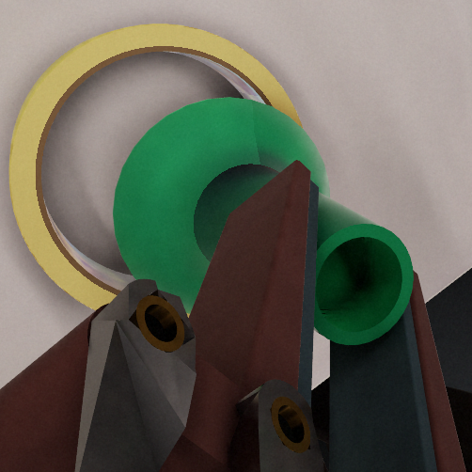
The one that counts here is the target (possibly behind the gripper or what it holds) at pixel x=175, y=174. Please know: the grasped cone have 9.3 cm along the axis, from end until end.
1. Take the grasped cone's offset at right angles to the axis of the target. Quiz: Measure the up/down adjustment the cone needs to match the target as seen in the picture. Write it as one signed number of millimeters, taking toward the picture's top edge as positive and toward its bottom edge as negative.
+10.2 mm
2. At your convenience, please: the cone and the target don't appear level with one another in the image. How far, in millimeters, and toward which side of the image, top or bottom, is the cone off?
Toward the bottom, 10.2 mm
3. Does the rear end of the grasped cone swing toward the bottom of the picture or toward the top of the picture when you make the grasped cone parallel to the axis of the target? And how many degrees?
3° up
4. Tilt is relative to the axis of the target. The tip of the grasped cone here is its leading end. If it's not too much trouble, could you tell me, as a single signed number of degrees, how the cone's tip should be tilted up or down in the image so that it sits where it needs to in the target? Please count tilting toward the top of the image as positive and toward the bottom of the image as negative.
-3°
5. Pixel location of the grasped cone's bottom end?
(226, 206)
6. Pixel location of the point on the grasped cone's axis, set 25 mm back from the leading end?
(249, 221)
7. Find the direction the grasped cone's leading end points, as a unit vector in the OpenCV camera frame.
[-0.39, -0.05, 0.92]
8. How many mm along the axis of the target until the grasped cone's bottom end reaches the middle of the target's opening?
Hard to tell from nearly end-on: about 0 to 16 mm. A side view would help.
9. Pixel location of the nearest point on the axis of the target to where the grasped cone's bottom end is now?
(178, 175)
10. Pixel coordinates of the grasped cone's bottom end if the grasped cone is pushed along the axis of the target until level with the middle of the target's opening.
(223, 204)
